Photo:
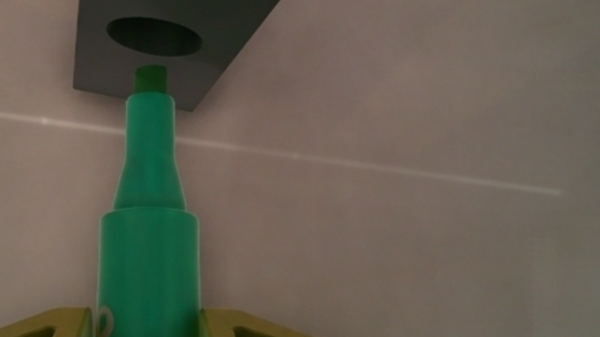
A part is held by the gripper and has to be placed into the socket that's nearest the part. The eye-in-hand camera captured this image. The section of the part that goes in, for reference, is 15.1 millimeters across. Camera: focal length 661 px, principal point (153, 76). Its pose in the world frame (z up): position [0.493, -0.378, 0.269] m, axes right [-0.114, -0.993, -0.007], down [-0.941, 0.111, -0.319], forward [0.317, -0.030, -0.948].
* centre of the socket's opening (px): (154, 37)
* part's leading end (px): (151, 65)
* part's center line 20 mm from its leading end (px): (150, 179)
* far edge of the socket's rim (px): (151, 54)
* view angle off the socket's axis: 68°
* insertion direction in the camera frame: [0.16, -0.94, 0.31]
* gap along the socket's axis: 0.0037 m
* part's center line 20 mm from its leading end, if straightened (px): (130, 181)
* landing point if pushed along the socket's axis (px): (154, 45)
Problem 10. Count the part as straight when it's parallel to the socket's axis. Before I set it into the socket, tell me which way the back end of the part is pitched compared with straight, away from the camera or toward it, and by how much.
Toward the camera by 7°
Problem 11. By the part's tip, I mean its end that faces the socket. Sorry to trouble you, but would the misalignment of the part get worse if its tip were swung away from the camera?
Yes
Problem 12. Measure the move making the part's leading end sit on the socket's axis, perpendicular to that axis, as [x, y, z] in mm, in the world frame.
[0.0, 0.0, 3.3]
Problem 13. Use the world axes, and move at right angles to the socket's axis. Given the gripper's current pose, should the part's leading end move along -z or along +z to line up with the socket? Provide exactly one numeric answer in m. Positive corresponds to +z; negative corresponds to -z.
+0.0033
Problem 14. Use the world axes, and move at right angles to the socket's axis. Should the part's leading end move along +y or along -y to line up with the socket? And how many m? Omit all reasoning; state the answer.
0.0000 m
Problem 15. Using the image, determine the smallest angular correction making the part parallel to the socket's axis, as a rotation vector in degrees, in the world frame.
[-2, -6, -9]
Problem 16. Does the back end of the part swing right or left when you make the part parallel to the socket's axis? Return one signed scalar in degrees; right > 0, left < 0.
-8
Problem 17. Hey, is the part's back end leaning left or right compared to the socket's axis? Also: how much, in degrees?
8° right
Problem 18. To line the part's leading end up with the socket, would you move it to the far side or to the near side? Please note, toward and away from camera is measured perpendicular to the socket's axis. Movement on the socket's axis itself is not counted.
near side
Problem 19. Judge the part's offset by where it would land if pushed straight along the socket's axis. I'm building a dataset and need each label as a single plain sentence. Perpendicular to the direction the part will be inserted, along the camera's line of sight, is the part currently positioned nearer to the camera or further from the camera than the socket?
It is positioned further from the camera.
